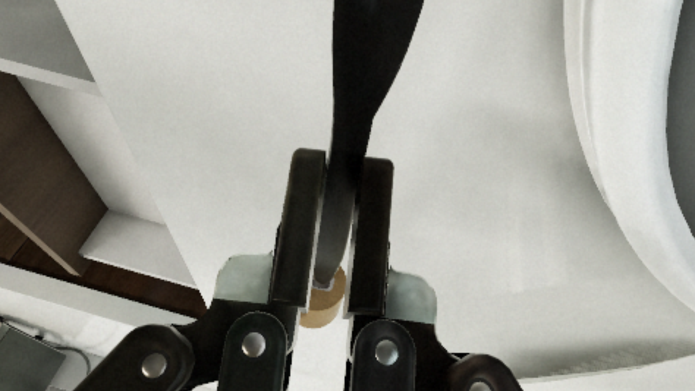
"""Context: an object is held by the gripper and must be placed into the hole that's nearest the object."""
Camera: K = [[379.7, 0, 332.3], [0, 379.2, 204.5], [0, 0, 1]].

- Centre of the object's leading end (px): [322, 281]
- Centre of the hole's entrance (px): [316, 280]
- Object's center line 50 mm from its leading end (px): [331, 223]
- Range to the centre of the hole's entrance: 17.2 cm
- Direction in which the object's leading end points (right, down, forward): [-0.08, 0.55, 0.83]
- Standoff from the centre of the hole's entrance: 1.6 mm
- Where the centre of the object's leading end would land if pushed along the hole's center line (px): [322, 282]
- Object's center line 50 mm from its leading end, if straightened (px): [334, 222]
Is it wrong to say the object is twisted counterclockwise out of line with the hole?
No
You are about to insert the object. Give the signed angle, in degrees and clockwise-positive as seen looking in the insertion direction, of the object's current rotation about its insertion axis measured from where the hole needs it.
-18°
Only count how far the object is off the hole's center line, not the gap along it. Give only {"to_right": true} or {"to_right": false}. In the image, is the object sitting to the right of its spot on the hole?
{"to_right": true}
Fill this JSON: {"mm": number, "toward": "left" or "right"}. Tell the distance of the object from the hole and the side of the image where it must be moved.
{"mm": 2.8, "toward": "left"}
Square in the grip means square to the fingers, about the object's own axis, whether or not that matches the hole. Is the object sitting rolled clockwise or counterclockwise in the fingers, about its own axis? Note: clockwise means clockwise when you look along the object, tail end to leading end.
Counterclockwise
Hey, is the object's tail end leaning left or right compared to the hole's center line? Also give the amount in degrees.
Left, 1°
